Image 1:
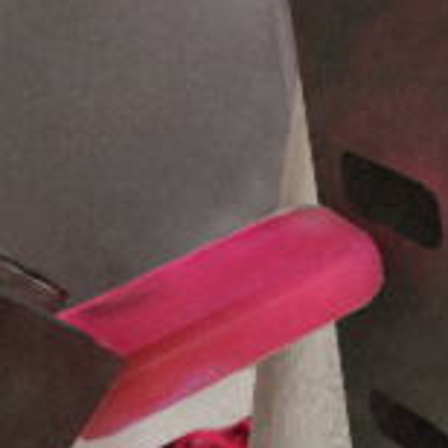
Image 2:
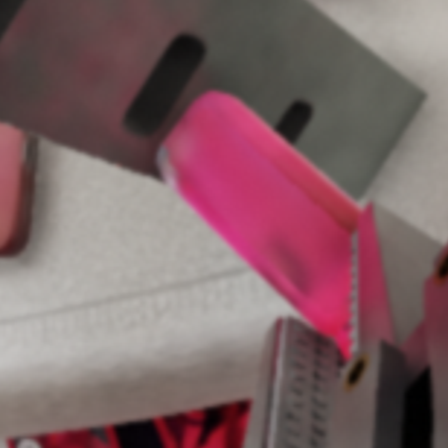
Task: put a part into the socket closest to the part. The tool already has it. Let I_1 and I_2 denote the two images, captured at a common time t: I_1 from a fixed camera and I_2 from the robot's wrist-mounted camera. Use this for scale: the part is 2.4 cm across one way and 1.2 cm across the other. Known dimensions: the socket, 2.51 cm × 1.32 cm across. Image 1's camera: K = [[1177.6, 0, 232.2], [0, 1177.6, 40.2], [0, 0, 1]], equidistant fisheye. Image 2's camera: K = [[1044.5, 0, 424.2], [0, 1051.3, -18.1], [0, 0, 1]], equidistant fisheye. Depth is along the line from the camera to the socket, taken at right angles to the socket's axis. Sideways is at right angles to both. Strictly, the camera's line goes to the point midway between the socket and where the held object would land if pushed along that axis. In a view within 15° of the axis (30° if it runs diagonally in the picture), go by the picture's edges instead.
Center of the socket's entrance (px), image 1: (389, 199)
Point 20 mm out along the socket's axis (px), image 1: (301, 251)
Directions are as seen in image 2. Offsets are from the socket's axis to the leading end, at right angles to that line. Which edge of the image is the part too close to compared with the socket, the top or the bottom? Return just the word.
bottom
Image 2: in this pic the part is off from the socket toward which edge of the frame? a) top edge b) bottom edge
b
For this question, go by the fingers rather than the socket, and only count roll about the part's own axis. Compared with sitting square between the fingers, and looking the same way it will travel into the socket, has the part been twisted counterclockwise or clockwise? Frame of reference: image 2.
clockwise
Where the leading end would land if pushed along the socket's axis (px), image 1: (373, 228)
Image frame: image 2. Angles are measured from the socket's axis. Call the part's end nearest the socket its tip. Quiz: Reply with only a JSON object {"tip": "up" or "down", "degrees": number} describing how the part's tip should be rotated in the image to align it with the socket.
{"tip": "down", "degrees": 5}
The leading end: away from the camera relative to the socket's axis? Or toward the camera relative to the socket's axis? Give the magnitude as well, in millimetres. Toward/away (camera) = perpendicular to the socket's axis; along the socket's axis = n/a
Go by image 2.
Away, 9.0 mm
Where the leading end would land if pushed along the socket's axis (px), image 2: (172, 114)
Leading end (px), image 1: (353, 240)
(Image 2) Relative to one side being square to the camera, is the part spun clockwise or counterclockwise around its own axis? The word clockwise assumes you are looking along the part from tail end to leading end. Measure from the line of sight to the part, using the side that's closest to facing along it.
Counterclockwise
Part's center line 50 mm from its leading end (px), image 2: (339, 267)
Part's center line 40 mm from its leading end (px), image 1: (159, 337)
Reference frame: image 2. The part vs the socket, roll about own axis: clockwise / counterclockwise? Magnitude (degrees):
0°
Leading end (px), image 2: (186, 125)
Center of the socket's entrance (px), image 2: (164, 85)
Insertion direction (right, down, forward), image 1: [0.79, -0.36, 0.50]
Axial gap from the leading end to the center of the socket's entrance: 4.9 mm
